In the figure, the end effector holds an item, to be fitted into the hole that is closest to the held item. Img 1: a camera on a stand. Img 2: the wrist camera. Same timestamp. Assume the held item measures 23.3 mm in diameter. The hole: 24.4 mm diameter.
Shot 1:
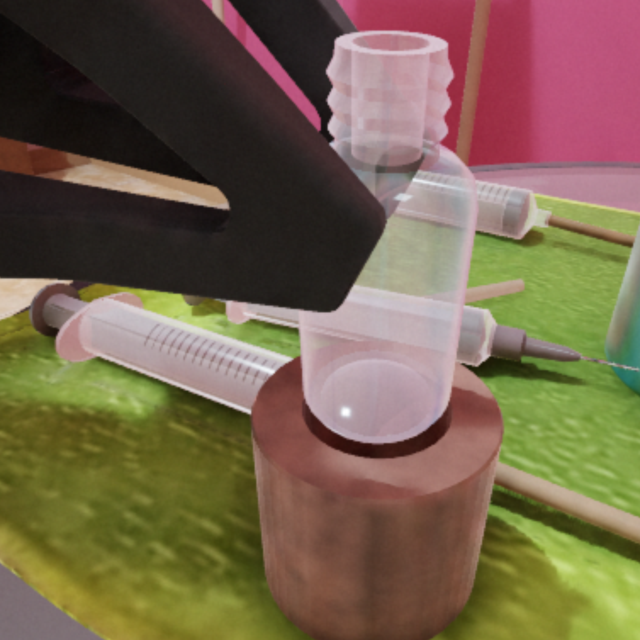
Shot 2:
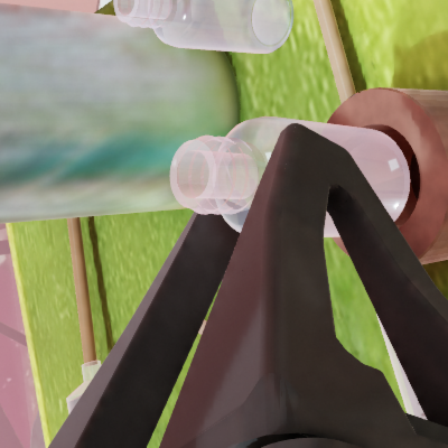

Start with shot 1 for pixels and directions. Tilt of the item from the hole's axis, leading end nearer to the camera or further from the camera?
further
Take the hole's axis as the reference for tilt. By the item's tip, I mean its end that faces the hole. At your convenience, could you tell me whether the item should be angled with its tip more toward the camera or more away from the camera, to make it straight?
Toward
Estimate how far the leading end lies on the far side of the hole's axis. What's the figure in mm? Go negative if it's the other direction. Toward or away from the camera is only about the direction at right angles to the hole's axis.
0.7
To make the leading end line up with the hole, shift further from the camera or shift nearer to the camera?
nearer
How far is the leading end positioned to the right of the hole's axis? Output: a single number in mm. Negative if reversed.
-0.2
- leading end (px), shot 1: (376, 395)
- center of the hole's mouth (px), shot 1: (377, 405)
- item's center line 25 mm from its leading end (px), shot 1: (381, 261)
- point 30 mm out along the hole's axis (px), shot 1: (385, 230)
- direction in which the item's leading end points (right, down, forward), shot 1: [-0.02, 0.79, 0.62]
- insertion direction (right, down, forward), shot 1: [-0.03, 0.85, 0.52]
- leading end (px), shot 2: (370, 182)
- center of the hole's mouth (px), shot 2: (376, 178)
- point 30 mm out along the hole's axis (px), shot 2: (276, 186)
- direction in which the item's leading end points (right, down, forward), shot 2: [0.61, 0.08, 0.79]
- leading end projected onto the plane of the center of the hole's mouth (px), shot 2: (375, 181)
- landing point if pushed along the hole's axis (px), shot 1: (376, 402)
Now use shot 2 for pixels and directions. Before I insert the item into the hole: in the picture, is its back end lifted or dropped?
Lifted
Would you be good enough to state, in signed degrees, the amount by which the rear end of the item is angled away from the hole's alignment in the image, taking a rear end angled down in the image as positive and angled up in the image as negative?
-4°
